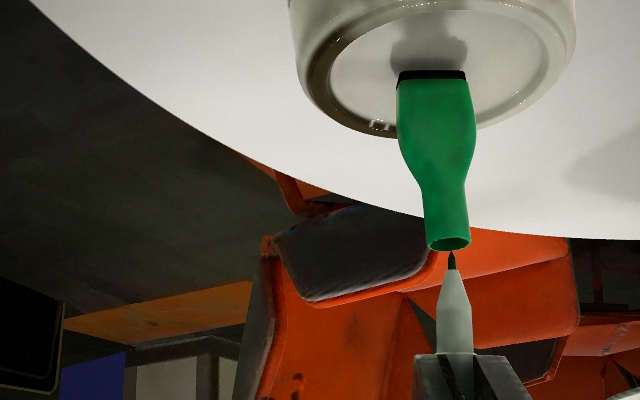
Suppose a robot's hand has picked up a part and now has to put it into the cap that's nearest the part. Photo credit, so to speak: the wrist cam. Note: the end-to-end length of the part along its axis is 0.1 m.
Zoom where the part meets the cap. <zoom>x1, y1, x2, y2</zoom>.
<zoom>400, 230, 540, 370</zoom>
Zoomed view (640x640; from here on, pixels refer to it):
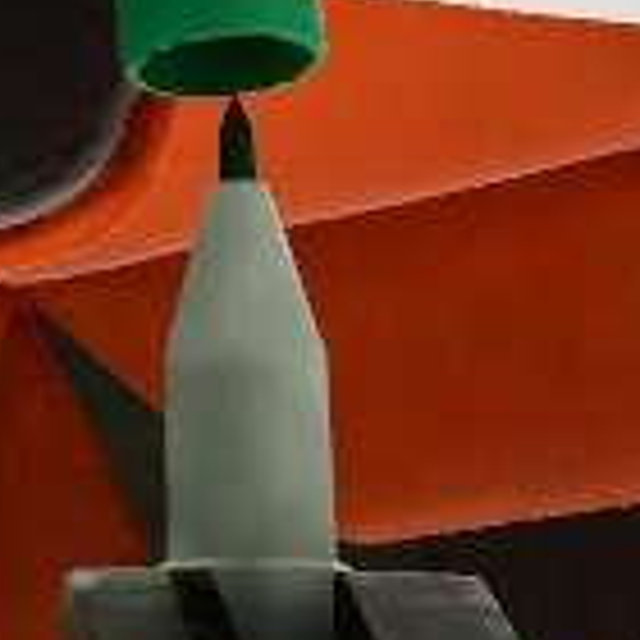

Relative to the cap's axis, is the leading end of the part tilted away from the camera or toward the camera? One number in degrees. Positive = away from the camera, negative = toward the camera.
-9
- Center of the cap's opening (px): [225, 66]
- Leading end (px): [234, 90]
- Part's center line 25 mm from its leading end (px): [252, 571]
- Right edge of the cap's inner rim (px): [314, 57]
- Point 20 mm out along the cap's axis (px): [267, 435]
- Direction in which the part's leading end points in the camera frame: [0.01, -0.97, 0.24]
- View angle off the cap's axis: 71 deg
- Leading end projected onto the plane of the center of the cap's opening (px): [231, 65]
